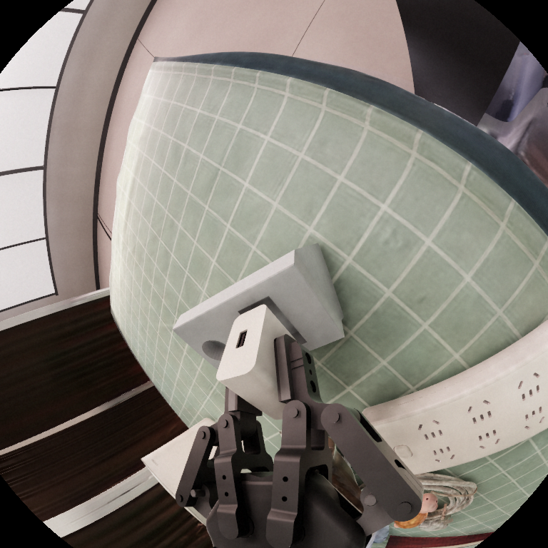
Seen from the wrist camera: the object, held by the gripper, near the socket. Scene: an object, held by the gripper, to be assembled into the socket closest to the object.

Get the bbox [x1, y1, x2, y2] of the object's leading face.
[237, 302, 305, 359]
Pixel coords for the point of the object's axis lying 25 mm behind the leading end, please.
(268, 364)
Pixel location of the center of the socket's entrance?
(273, 327)
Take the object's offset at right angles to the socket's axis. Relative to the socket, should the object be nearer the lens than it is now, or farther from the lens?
Farther
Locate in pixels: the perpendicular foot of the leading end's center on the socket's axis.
(272, 337)
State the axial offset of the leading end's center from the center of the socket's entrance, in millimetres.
9.6 mm
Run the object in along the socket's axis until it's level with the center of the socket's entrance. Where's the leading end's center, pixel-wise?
(274, 324)
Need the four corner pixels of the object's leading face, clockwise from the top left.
(237, 316), (265, 302), (305, 350), (279, 359)
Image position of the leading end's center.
(273, 334)
